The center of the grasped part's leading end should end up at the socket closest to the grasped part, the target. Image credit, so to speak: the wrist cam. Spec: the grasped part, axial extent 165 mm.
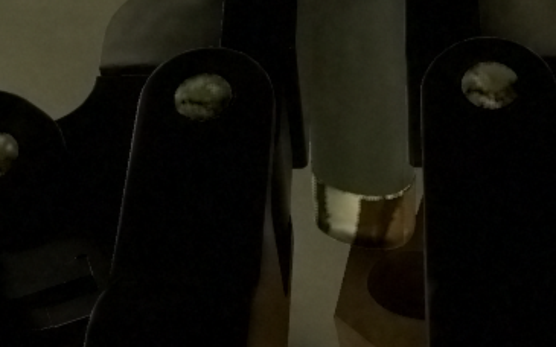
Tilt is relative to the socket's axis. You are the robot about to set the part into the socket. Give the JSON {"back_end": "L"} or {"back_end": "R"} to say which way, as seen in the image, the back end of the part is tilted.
{"back_end": "R"}

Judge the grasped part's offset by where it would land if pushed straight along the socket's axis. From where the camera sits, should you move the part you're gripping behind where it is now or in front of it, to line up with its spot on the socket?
In front

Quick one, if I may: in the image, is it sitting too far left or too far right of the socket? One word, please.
left

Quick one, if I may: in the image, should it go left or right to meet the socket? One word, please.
right

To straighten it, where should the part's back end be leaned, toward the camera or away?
It should be leaned away from the camera.

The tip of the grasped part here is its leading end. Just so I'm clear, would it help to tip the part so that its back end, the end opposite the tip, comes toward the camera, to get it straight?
No
